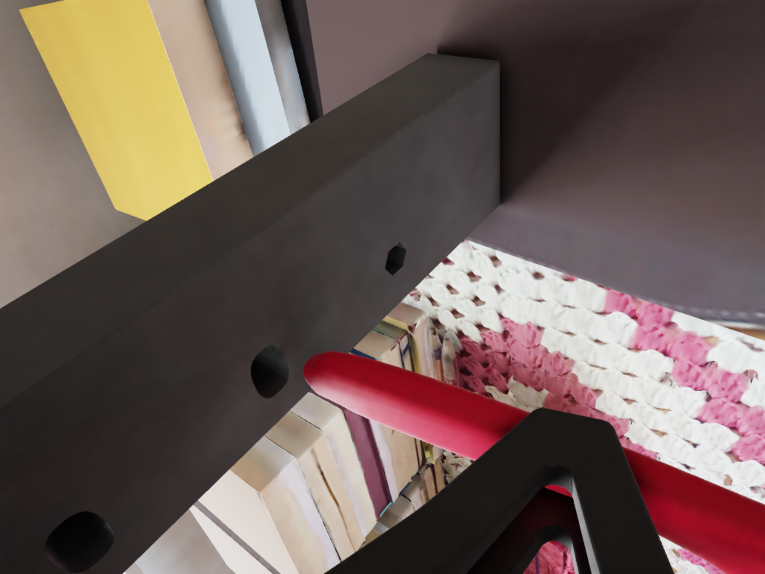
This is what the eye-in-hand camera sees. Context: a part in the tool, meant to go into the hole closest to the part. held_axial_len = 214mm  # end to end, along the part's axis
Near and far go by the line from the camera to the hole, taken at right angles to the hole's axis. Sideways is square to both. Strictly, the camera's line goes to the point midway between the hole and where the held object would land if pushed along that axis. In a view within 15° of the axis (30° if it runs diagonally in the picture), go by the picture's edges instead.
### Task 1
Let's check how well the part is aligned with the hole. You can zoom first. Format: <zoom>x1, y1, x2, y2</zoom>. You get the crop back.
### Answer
<zoom>180, 190, 540, 550</zoom>
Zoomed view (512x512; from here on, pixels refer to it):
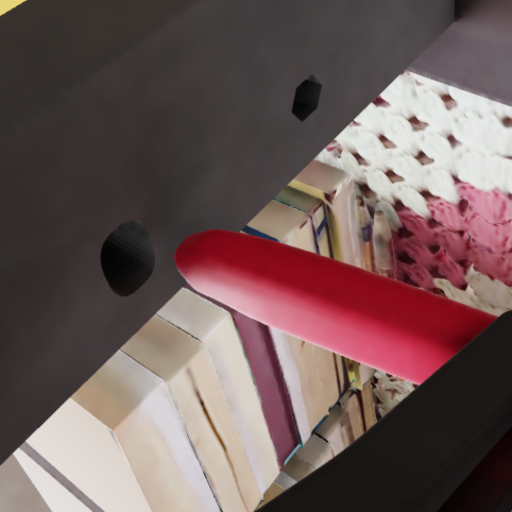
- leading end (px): (182, 250)
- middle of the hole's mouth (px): (128, 258)
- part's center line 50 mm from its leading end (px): (422, 342)
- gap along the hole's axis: 9.6 mm
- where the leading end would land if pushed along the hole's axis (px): (148, 230)
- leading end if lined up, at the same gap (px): (162, 279)
